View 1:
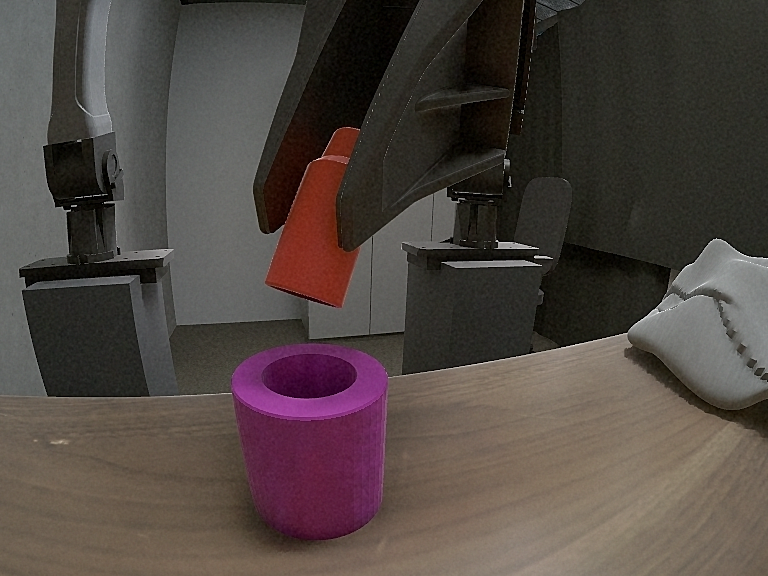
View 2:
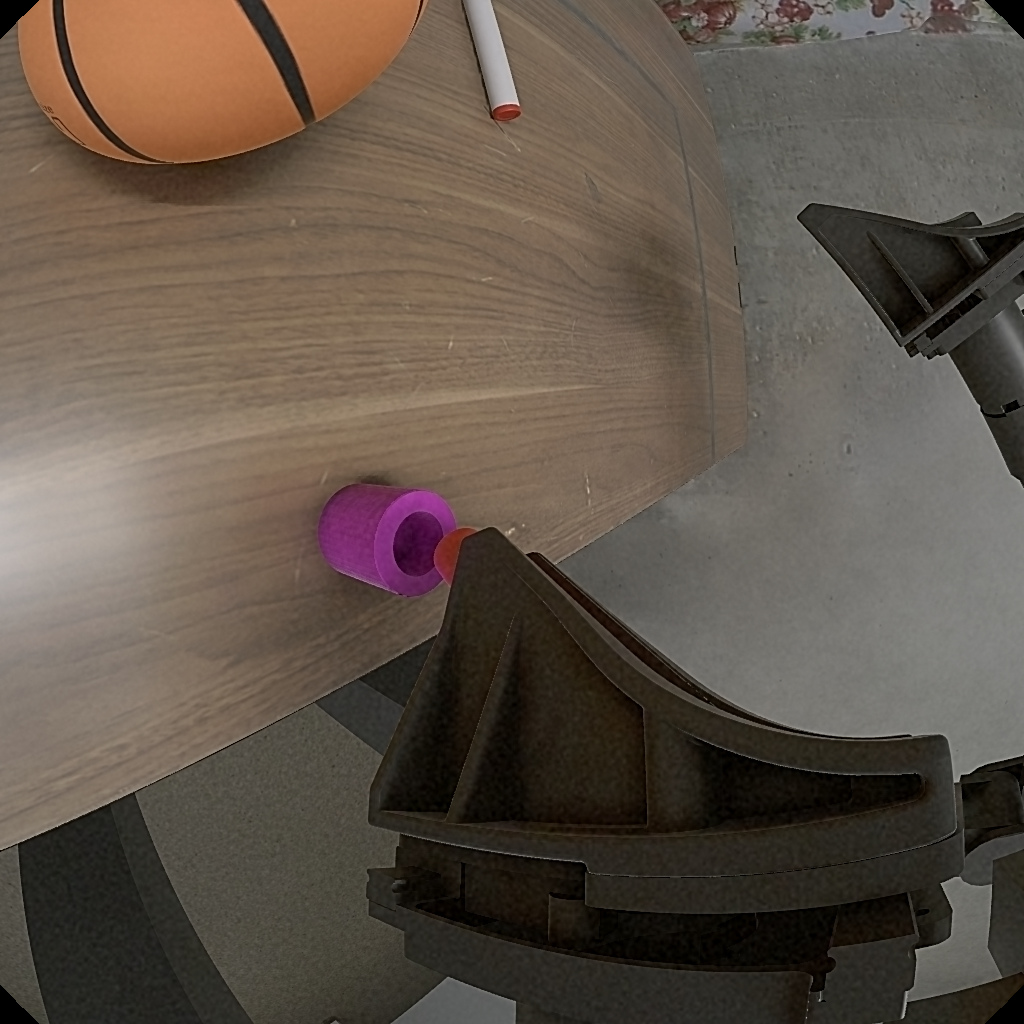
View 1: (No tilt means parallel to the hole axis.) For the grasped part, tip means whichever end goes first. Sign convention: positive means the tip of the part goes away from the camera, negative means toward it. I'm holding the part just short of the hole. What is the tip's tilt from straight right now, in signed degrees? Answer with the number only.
-19

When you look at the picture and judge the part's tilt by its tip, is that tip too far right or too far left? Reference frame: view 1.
The tip is too far left.

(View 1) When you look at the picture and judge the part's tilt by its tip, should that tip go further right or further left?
The tip should go further right.

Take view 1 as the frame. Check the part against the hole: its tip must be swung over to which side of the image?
Right

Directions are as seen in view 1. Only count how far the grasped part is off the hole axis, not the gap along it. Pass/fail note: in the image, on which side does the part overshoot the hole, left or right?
Left

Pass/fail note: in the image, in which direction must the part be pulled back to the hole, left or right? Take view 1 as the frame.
Right

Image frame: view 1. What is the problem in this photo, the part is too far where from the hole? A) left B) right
A
